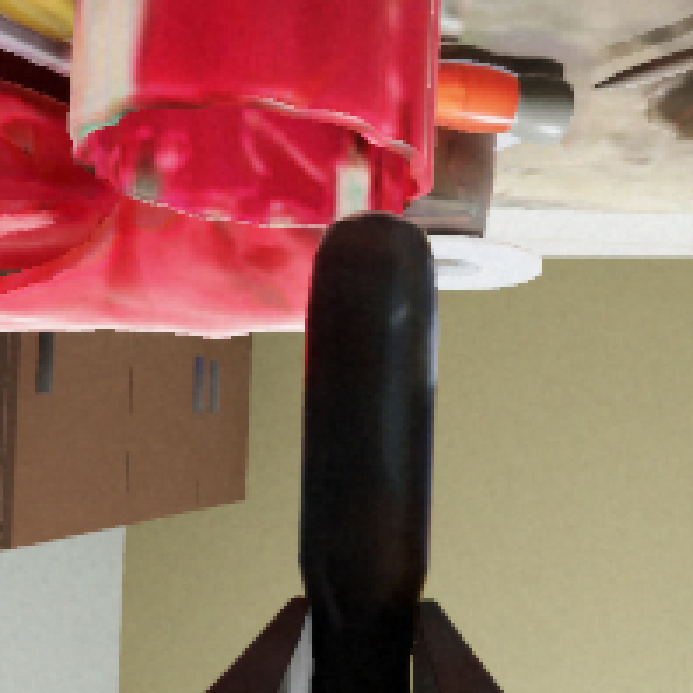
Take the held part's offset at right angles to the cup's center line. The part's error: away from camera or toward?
Away from the camera.

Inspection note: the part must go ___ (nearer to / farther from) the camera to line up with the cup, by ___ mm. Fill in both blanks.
Nearer to, 6.7 mm

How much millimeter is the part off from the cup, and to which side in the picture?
17.7 mm to the right
